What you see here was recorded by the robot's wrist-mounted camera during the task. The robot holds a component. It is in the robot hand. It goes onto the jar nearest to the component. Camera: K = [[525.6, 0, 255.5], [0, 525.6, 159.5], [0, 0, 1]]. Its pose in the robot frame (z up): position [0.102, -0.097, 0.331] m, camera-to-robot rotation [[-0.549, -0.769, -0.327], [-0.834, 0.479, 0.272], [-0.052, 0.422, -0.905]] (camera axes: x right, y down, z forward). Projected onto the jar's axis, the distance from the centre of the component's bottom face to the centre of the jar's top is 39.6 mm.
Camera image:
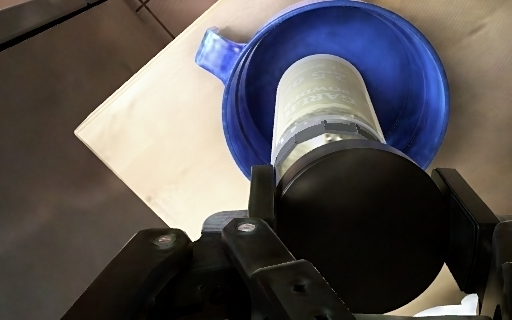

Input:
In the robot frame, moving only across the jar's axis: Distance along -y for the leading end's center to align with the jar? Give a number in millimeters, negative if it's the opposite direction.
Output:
-6.8
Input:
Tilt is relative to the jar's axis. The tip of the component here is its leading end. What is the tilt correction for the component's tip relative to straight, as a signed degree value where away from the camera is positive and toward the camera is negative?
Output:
-11.1°
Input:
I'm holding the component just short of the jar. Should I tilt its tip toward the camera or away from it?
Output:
Toward the camera.
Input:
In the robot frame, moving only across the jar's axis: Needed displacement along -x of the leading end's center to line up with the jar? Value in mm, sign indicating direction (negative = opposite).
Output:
5.9
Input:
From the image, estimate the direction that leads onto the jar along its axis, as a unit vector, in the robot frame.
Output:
[0.00, 0.00, -1.00]
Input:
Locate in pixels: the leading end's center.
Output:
(353, 220)
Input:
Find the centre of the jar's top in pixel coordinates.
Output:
(333, 185)
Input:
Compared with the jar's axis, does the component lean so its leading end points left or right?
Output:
Left
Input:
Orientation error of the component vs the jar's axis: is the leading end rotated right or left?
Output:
Left
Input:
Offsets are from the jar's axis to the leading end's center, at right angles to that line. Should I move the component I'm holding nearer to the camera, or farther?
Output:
I should move it farther.
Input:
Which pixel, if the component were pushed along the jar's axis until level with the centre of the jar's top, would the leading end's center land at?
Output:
(341, 164)
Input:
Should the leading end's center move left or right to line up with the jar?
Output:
Left
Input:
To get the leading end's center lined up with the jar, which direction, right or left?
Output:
Left
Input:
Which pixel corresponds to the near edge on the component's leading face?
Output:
(335, 139)
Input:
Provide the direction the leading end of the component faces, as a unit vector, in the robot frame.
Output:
[-0.15, 0.16, -0.98]
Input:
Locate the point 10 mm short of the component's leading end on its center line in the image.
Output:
(359, 231)
